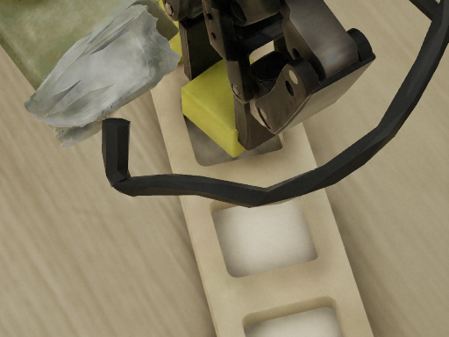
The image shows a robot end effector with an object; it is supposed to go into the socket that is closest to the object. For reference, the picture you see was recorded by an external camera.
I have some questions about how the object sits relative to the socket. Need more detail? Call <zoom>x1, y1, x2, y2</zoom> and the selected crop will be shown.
<zoom>150, 0, 330, 180</zoom>
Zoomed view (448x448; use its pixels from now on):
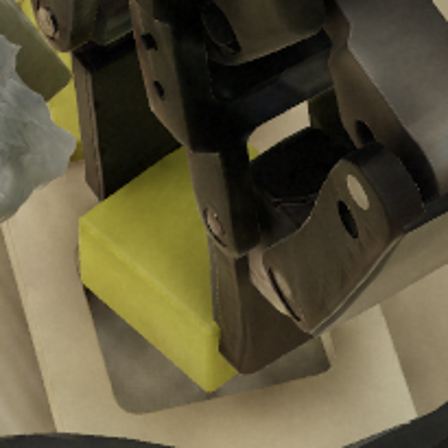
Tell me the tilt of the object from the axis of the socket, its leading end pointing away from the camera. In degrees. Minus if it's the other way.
-3
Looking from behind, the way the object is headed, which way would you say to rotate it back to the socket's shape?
Clockwise.
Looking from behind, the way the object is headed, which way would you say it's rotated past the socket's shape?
Counterclockwise.
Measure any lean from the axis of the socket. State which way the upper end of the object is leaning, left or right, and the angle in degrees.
Right, 2 degrees
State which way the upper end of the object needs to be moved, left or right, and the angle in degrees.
Left, 2 degrees
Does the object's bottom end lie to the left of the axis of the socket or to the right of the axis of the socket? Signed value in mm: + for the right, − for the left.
+1.6
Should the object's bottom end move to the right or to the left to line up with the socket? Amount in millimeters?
left, 1.6 mm
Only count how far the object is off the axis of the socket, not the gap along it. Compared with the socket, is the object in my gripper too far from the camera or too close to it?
It's too far from the camera.
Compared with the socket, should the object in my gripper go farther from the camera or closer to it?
It should go closer to the camera.
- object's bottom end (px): (213, 286)
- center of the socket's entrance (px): (204, 303)
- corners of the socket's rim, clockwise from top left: (69, 239), (285, 192), (342, 369), (120, 419)
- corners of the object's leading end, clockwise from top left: (77, 282), (217, 180), (349, 291), (209, 397)
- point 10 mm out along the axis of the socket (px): (202, 267)
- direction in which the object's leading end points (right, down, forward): [0.00, 0.57, 0.82]
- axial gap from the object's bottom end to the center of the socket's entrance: 3.2 mm
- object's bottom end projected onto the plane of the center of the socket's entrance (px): (214, 298)
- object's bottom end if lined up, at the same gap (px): (203, 292)
